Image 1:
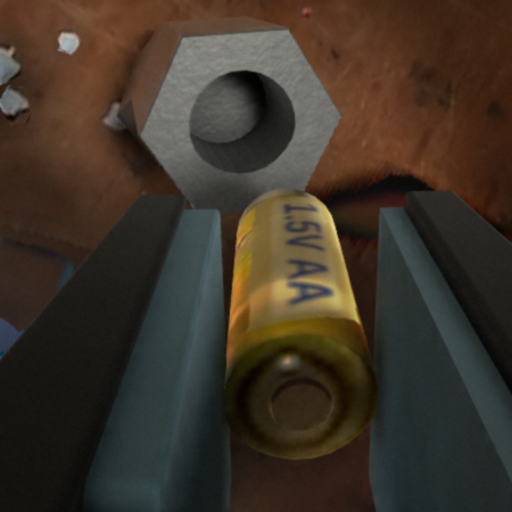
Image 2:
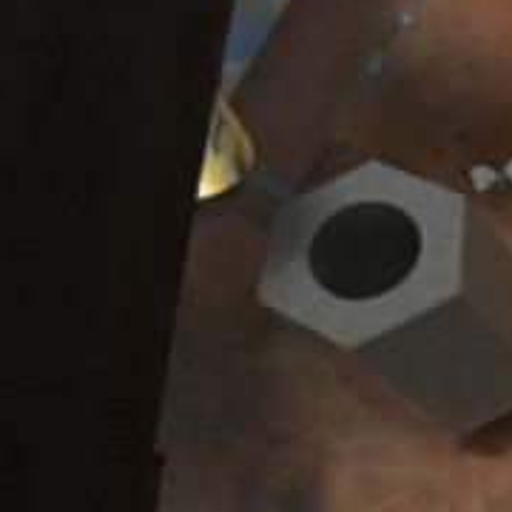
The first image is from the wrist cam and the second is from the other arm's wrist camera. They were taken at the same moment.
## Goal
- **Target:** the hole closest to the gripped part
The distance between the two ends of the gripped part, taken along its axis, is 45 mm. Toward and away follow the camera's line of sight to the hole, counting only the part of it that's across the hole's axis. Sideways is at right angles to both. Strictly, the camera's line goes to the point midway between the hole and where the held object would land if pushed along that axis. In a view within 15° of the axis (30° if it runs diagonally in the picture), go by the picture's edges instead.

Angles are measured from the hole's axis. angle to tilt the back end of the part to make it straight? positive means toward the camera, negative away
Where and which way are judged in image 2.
+8°

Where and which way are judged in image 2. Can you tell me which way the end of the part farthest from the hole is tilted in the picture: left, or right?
Right

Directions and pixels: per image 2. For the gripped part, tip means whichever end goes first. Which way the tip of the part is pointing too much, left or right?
It points too much to the left.
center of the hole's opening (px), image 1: [243, 126]
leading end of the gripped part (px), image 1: [286, 233]
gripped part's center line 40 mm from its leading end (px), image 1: [299, 377]
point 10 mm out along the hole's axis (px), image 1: [253, 137]
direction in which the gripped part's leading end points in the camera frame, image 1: [-0.02, -0.39, 0.92]
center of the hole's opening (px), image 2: [360, 250]
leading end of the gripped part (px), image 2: [206, 165]
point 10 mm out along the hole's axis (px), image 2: [333, 220]
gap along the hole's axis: 28.2 mm
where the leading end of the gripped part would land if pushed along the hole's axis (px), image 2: [294, 256]
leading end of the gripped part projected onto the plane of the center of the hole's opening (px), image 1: [252, 184]

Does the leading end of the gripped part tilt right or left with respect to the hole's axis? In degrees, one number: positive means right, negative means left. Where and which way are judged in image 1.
11

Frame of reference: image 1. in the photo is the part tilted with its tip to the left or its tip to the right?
right
